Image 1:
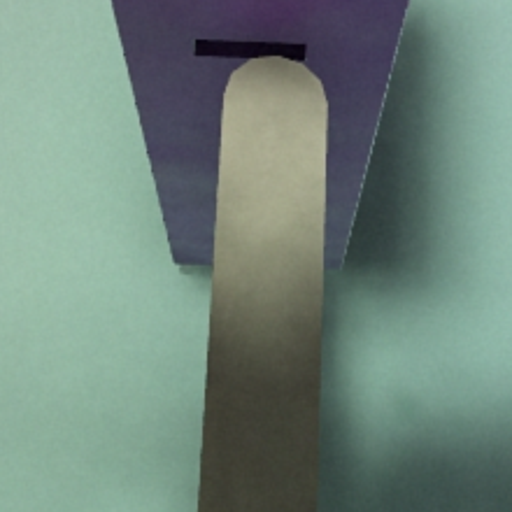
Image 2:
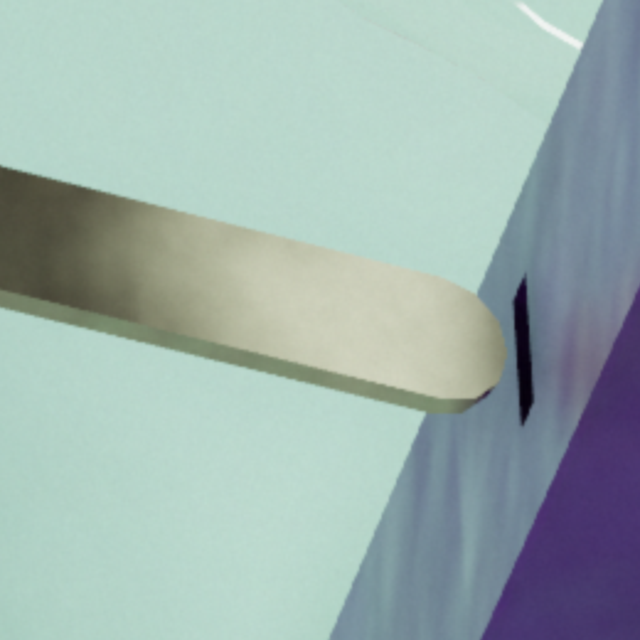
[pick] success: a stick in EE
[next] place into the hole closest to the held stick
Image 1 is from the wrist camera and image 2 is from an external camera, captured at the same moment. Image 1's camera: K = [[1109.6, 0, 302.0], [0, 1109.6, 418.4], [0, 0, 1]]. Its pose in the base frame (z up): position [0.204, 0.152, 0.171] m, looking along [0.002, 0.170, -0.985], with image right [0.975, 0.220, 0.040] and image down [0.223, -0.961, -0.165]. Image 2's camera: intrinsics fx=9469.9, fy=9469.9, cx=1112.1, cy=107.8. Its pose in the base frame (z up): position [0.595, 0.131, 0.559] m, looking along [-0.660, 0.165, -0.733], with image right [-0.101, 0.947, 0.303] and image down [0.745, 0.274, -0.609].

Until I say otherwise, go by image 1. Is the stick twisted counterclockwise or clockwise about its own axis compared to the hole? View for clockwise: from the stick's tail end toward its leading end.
clockwise

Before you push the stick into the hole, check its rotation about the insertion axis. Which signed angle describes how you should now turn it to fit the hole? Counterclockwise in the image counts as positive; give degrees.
+5°

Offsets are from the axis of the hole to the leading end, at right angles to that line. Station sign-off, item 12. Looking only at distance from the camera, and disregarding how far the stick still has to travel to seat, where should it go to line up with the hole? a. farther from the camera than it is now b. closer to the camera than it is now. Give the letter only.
a

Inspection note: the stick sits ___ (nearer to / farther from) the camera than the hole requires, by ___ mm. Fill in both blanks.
Nearer to, 2 mm

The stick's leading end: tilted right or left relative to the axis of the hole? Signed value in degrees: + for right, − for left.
1

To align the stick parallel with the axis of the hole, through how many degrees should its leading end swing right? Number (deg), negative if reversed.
-1

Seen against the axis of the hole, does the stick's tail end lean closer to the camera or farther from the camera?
closer

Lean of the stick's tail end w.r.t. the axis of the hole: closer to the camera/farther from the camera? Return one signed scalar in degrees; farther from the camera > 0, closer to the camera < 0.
-10

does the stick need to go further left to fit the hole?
yes
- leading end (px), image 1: [276, 62]
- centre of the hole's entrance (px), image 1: [249, 50]
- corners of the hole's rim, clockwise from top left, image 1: [192, 39], [306, 43], [305, 60], [194, 56]
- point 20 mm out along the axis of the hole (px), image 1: [243, 248]
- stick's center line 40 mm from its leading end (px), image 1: [259, 465]
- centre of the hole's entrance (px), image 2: [523, 350]
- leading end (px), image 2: [501, 361]
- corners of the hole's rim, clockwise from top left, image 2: [525, 271], [533, 401], [521, 430], [512, 300]
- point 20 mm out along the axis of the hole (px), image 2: [232, 316]
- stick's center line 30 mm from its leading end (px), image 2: [85, 257]
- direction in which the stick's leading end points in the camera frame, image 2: [0.88, 0.24, 0.41]
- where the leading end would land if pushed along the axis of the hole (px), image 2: [532, 365]
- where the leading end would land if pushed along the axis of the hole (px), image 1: [277, 40]

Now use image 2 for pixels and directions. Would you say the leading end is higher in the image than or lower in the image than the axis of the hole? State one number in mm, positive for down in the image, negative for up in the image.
1

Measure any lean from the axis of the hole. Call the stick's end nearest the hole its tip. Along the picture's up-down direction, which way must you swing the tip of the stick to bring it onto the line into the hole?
Upward

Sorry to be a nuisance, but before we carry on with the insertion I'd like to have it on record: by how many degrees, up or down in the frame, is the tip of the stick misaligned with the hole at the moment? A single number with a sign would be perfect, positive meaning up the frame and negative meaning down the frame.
-7°
